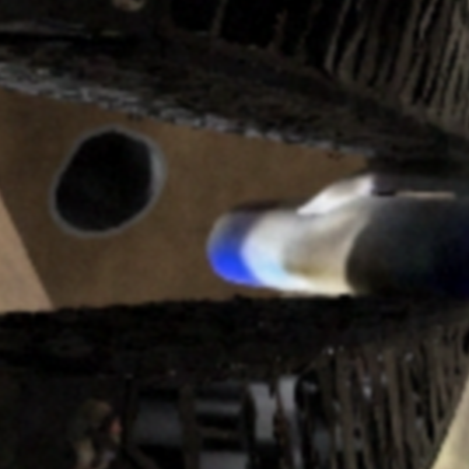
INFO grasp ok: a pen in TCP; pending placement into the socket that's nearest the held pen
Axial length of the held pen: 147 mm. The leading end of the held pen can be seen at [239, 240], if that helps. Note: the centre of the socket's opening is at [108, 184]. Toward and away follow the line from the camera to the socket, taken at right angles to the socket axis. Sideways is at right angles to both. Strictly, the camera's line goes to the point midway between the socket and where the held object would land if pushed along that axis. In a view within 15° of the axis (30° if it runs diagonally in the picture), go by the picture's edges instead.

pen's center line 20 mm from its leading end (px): [355, 245]
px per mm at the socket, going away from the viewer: 8.4
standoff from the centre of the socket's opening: 19 mm
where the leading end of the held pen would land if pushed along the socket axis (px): [133, 187]
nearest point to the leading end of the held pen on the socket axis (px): [215, 237]
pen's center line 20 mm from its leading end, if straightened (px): [363, 301]
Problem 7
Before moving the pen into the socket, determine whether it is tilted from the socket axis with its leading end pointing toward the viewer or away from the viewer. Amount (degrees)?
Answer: 11° away
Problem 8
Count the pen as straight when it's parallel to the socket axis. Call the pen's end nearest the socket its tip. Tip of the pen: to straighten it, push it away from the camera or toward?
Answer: Toward
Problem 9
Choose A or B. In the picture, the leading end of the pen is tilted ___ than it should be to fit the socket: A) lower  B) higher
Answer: A
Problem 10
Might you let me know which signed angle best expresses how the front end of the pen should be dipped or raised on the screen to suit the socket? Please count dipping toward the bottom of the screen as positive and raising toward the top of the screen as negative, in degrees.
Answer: -13°
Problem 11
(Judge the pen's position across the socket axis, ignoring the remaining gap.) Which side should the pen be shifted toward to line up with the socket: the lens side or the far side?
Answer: the lens side
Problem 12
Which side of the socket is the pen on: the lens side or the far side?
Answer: the far side
